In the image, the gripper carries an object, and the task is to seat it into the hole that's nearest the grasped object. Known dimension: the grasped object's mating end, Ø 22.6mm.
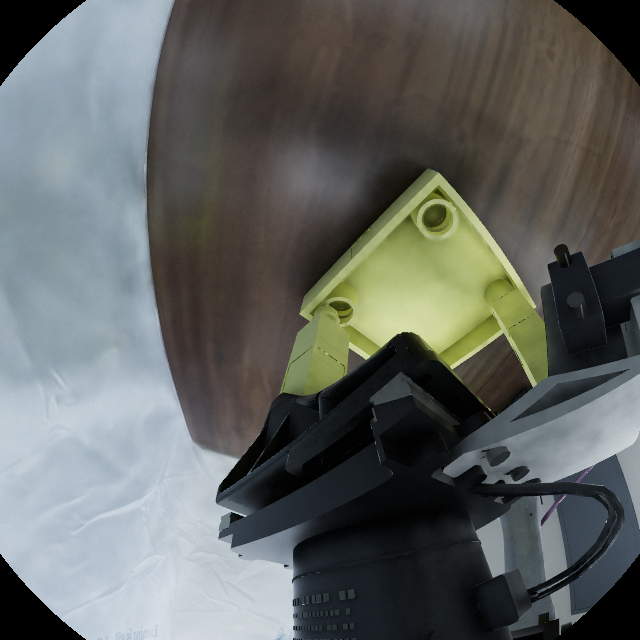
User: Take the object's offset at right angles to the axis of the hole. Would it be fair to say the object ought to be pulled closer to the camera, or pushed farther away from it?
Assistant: pulled
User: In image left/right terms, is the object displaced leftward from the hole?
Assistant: Yes
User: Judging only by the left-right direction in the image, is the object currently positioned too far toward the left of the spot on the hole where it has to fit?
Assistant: Yes
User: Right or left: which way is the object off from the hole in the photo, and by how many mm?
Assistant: Left, 10.6 mm
